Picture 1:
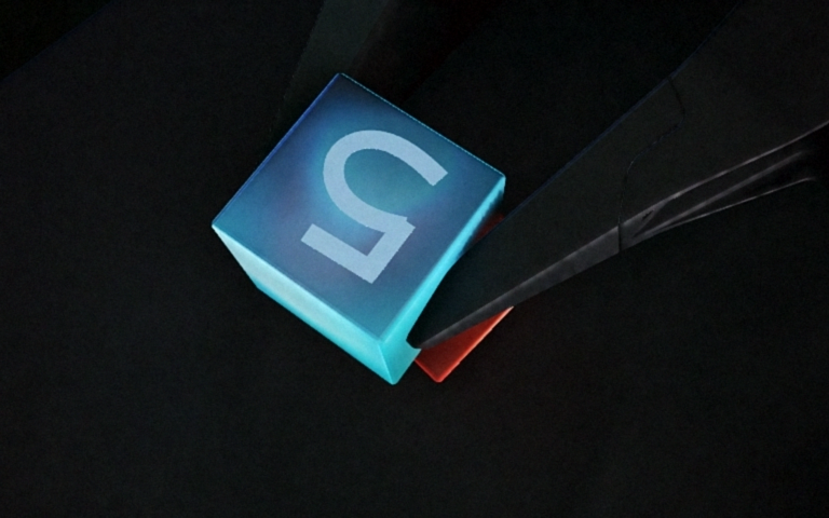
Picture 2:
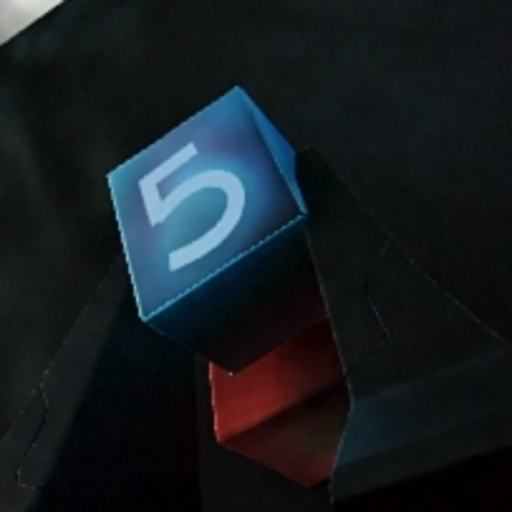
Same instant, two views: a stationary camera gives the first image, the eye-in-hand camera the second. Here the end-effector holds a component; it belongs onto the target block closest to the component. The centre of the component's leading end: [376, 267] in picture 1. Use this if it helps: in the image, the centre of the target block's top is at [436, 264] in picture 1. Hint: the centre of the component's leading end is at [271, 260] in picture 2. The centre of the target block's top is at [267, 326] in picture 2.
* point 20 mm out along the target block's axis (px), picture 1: [435, 246]
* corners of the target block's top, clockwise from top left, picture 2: [199, 289], [315, 223], [357, 374], [214, 444]
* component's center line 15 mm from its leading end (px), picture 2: [235, 228]
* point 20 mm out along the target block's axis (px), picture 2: [202, 281]
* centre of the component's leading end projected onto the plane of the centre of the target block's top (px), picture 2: [287, 272]
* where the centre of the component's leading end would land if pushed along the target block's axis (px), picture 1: [378, 271]
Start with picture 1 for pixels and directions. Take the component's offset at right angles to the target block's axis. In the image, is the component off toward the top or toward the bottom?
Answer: Bottom
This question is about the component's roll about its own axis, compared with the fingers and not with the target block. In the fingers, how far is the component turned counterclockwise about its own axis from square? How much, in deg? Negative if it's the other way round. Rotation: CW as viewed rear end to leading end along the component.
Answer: 11
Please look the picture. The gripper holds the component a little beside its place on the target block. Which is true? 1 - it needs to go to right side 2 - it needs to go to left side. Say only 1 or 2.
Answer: 1
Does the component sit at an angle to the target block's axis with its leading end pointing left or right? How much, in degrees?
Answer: 1° right
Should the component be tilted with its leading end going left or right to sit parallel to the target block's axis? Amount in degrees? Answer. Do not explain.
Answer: 1° left
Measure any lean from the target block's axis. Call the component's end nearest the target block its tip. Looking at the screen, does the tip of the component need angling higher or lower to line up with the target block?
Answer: Higher
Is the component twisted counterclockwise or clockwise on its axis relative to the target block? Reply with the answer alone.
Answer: counterclockwise
